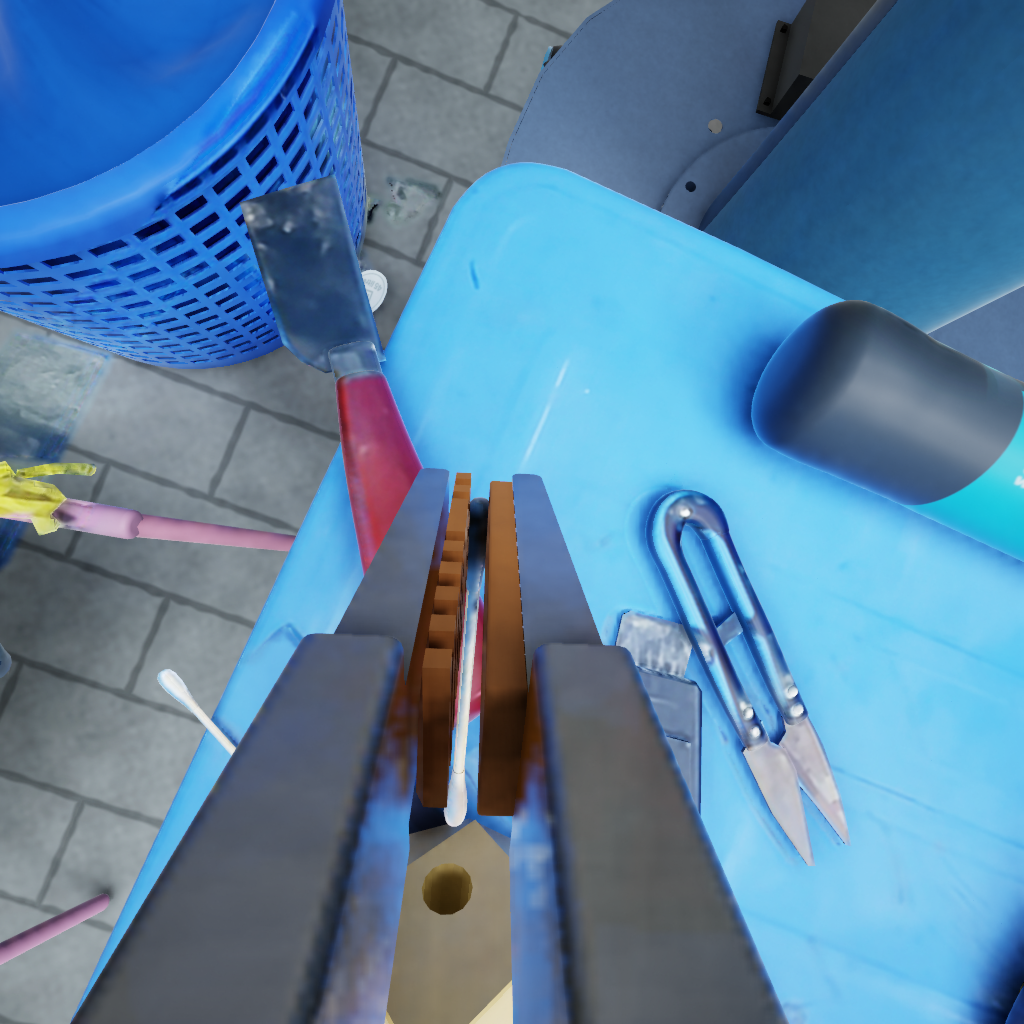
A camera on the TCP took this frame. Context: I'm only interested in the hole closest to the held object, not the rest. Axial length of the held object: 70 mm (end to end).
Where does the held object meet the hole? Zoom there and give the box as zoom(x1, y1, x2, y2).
zoom(210, 660, 570, 1020)
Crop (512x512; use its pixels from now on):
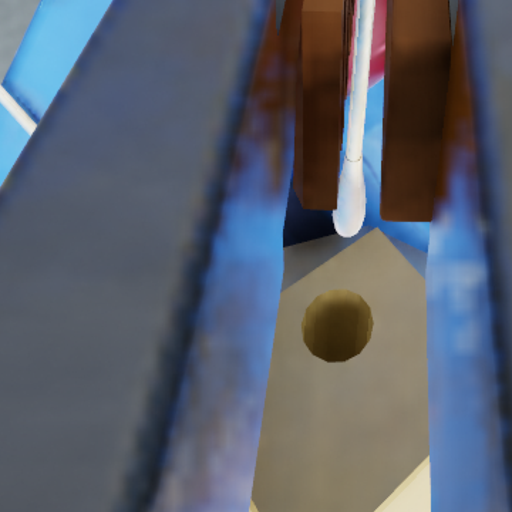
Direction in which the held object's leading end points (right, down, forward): [-0.10, 0.91, 0.41]
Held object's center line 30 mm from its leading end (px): (359, 69)
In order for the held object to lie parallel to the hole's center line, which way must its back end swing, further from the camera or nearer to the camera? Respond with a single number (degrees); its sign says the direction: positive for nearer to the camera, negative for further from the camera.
-7
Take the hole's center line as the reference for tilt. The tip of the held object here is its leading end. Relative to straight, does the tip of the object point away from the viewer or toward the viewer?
away
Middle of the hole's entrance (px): (337, 324)
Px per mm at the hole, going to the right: 7.0
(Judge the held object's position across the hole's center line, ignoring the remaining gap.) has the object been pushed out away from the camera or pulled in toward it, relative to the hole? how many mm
pushed out away from the camera, 1.7 mm
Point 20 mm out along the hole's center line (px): (346, 216)
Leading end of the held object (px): (347, 228)
